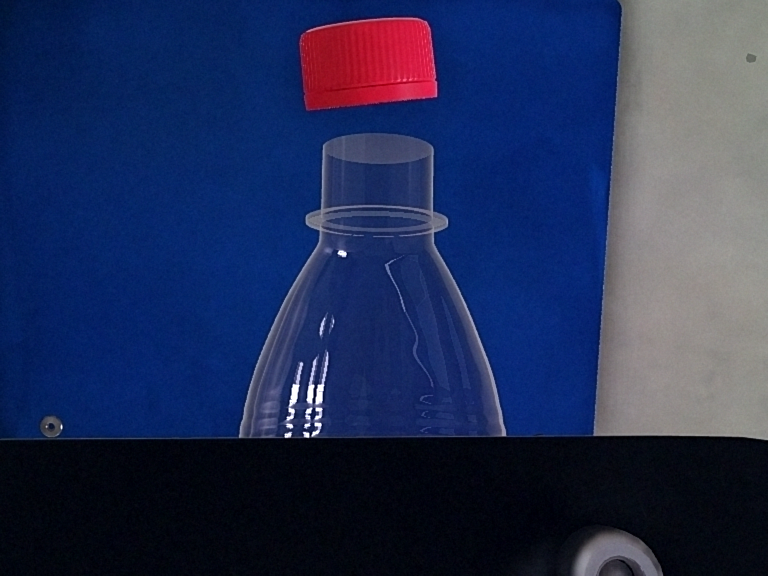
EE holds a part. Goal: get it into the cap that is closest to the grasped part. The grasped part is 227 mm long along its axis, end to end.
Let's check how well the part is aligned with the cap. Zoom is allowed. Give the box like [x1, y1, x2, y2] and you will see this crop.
[60, 50, 510, 500]
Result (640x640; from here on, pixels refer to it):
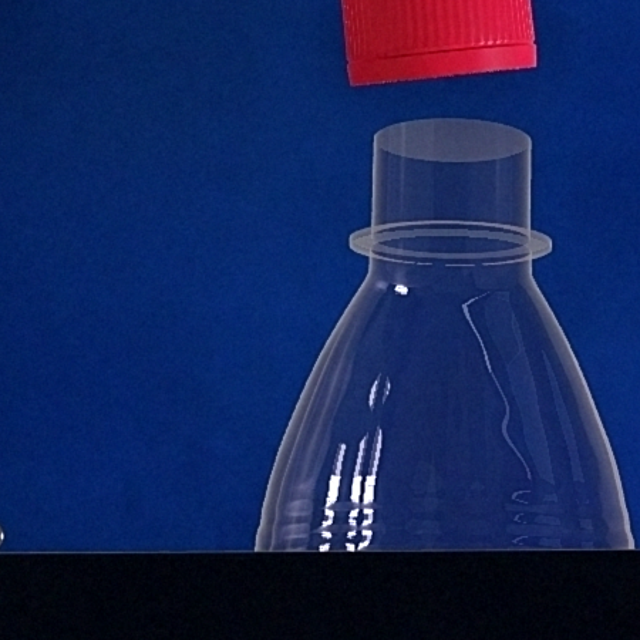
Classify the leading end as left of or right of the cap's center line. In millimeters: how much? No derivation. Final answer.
0.4 mm right
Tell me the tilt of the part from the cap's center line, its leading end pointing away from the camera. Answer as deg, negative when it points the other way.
19
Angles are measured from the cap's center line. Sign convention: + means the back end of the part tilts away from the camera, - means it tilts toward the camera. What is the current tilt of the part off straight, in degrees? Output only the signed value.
-19
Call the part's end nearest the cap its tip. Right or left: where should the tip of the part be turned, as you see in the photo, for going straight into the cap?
left
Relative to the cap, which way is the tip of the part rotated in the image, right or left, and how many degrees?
Right, 7 degrees
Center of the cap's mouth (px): [443, 75]
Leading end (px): [452, 141]
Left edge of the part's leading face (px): [374, 140]
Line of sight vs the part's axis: 74°
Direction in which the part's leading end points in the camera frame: [0.02, -1.00, 0.10]
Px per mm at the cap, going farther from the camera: 0.0
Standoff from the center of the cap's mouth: 10.4 mm
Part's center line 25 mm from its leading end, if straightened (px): [467, 293]
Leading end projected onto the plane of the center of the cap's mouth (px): [445, 75]
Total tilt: 20°
